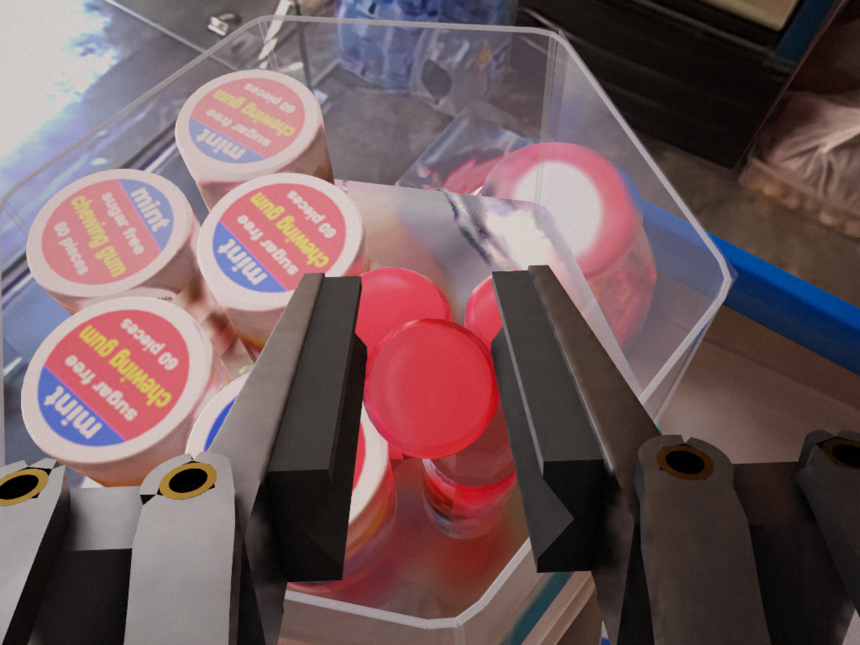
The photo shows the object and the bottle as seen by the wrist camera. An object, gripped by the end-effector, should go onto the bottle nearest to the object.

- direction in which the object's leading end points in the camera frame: [0.00, 0.24, 0.97]
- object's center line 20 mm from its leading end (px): (430, 383)
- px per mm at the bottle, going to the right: 4.2
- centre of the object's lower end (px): (430, 395)
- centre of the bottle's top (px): (479, 413)
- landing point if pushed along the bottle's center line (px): (430, 407)
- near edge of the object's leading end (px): (423, 459)
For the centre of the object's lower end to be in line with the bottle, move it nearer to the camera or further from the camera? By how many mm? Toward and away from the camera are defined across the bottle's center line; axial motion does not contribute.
0 mm
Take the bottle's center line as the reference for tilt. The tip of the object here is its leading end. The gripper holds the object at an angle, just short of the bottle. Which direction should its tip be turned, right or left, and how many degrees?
Right, 2 degrees
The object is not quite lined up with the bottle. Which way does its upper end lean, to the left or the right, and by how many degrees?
To the right, 2°
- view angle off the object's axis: 7°
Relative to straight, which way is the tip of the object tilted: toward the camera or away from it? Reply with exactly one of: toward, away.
away
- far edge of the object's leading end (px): (436, 335)
